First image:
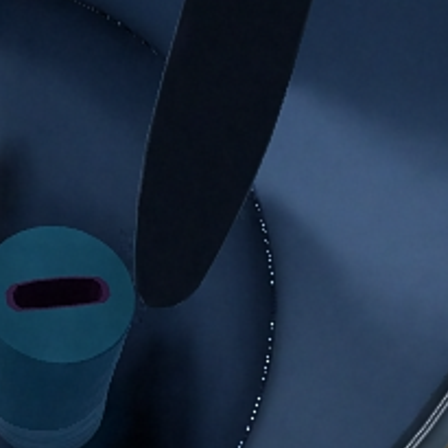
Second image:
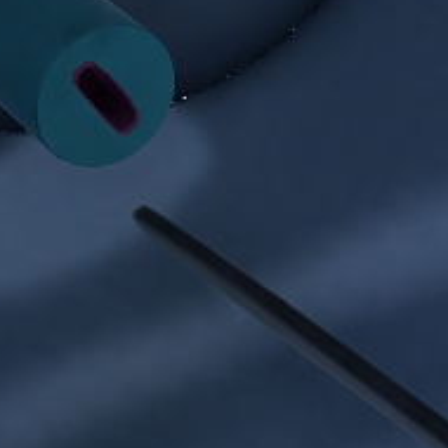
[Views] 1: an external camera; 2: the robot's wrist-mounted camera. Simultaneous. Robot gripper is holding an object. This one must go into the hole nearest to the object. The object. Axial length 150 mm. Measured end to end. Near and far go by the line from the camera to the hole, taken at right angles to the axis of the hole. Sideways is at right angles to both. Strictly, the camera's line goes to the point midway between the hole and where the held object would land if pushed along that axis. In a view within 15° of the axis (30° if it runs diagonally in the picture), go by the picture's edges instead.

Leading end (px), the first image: [163, 298]
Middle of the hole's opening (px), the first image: [58, 292]
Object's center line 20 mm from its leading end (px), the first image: [190, 201]
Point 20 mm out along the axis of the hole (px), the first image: [77, 209]
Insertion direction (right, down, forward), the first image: [-0.23, 0.42, 0.88]
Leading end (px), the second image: [145, 218]
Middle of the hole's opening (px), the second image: [107, 97]
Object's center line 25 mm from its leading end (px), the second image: [252, 295]
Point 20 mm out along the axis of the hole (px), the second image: [182, 160]
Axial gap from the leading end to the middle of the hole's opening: 10.3 mm
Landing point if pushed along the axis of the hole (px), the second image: [109, 184]
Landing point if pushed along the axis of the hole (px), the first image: [148, 336]
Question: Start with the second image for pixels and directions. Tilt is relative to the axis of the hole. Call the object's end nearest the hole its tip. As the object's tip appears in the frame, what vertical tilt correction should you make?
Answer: Tip tilted up
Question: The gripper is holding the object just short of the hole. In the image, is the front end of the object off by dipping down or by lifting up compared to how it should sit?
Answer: down
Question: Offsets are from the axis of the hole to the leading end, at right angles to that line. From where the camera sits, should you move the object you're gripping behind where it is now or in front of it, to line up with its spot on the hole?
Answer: In front
